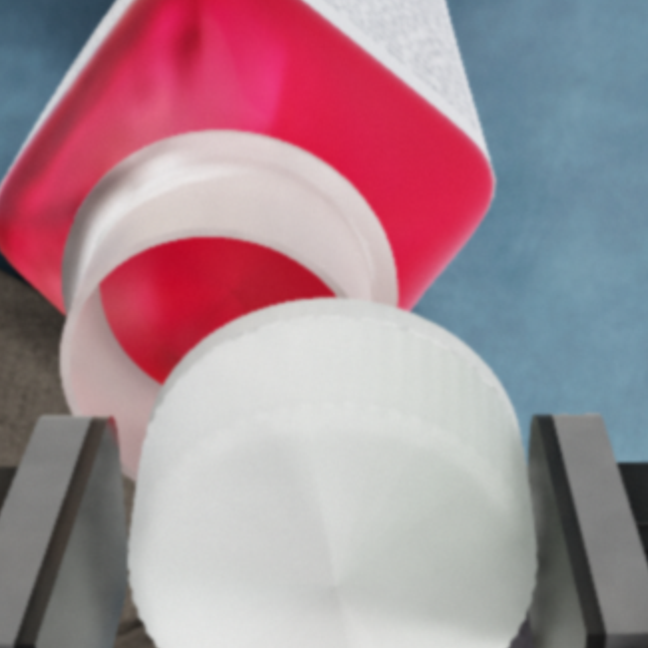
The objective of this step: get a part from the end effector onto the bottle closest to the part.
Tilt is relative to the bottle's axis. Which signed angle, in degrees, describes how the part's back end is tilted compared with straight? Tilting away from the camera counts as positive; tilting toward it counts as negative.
+4°
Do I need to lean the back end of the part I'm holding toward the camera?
Yes.
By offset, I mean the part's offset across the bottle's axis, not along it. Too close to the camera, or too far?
Too far.
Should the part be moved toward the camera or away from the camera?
toward the camera
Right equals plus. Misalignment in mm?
13.6 mm
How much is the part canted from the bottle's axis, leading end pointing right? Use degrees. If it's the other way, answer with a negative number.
-1
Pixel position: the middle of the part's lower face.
[336, 463]
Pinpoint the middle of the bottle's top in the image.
[218, 374]
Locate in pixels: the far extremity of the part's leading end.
[317, 608]
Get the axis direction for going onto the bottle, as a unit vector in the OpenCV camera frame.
[-0.08, -0.44, 0.89]
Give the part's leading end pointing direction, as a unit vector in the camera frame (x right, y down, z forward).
[-0.08, -0.50, 0.86]
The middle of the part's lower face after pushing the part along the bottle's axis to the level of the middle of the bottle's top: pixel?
[336, 428]
